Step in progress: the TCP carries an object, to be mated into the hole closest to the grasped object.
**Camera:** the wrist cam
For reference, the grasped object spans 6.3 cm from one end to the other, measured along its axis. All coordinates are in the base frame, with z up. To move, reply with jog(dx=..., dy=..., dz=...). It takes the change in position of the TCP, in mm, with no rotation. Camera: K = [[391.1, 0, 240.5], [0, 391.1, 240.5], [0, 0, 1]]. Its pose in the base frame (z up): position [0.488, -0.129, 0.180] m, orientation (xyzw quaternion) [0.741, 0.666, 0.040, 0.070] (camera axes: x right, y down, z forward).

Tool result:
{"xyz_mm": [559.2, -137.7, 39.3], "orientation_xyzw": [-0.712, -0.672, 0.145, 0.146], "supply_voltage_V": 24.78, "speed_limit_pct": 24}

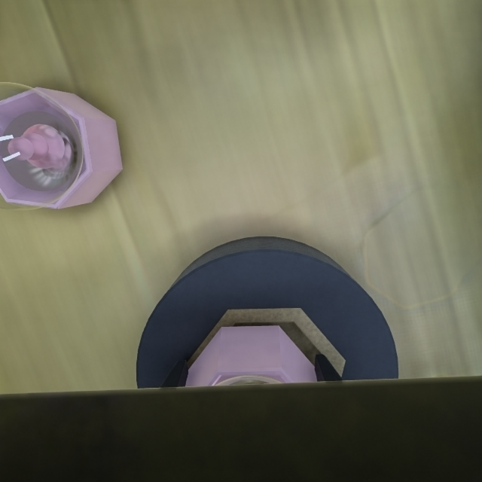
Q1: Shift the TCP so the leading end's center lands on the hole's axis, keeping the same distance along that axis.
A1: jog(dx=0.2, dy=5.6, dz=0.0)
